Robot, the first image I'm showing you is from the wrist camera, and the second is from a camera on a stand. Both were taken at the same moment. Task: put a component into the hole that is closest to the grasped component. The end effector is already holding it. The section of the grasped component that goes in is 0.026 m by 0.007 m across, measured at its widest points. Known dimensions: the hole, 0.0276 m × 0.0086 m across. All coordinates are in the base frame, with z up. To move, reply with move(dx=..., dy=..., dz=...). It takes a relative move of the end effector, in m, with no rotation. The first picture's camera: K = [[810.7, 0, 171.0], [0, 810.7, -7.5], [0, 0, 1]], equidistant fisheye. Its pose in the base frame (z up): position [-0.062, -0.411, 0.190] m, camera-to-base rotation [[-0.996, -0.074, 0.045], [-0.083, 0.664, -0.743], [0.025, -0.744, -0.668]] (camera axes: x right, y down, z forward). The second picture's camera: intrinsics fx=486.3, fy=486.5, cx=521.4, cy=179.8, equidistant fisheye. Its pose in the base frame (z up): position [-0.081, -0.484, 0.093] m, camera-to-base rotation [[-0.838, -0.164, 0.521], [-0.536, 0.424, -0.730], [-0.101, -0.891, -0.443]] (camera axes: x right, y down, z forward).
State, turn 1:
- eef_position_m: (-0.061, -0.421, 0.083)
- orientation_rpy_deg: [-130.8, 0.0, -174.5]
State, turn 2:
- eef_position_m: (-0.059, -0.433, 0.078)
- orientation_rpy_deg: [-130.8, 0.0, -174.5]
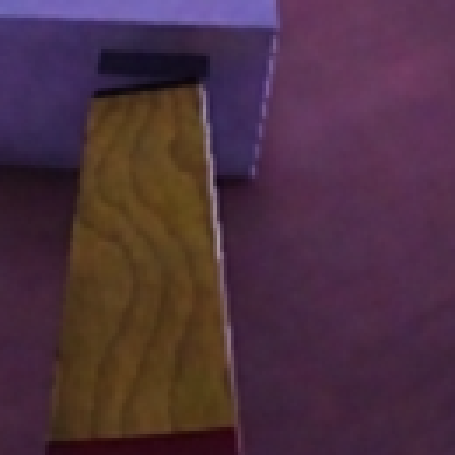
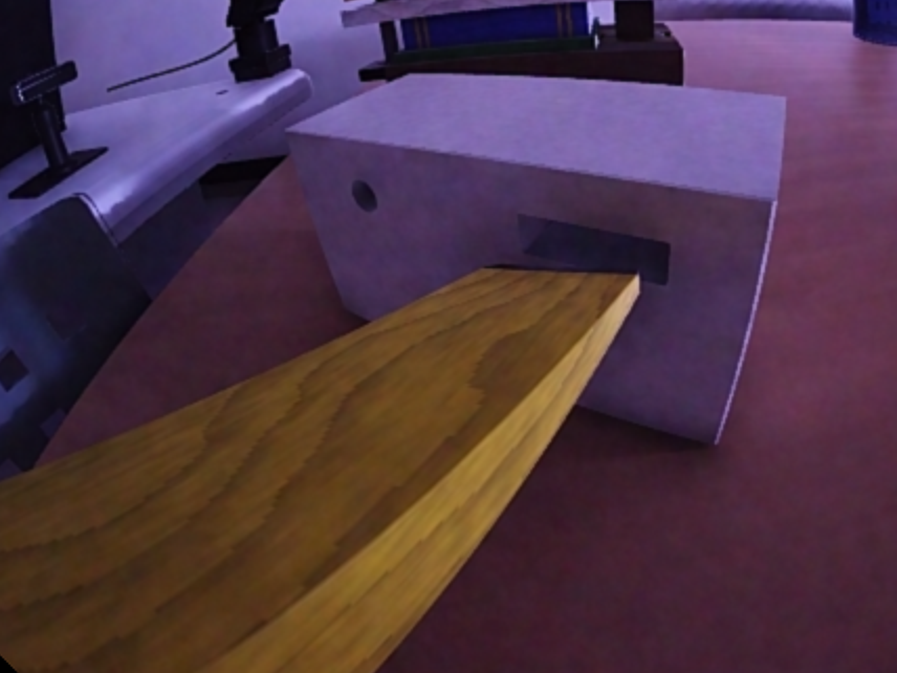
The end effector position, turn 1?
(-0.061, -0.421, 0.083)
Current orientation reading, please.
[-130.8, 0.0, -174.5]
